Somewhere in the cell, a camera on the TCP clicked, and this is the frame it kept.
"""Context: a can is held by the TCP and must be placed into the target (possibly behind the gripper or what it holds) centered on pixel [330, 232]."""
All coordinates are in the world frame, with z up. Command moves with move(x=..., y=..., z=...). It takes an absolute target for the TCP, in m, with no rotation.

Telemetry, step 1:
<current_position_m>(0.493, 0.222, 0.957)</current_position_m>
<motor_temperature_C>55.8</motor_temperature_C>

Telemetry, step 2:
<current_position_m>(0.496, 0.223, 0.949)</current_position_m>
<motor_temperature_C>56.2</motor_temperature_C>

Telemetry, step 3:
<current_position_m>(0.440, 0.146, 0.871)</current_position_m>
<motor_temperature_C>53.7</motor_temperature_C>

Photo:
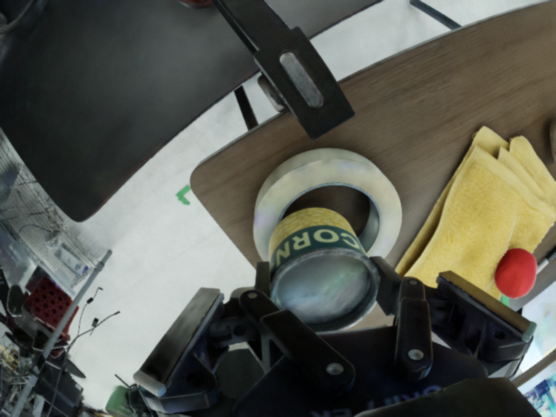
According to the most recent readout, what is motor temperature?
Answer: 53.7 C
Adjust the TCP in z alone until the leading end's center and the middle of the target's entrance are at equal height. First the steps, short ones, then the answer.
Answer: Now at (0.440, 0.146, 0.871)
Move by (0.000, 0.000, -0.005)
x: 0.440 + 0.000 = 0.440
y: 0.146 + 0.000 = 0.146
z: 0.871 - 0.005 = 0.866
Answer: move(x=0.440, y=0.146, z=0.866)
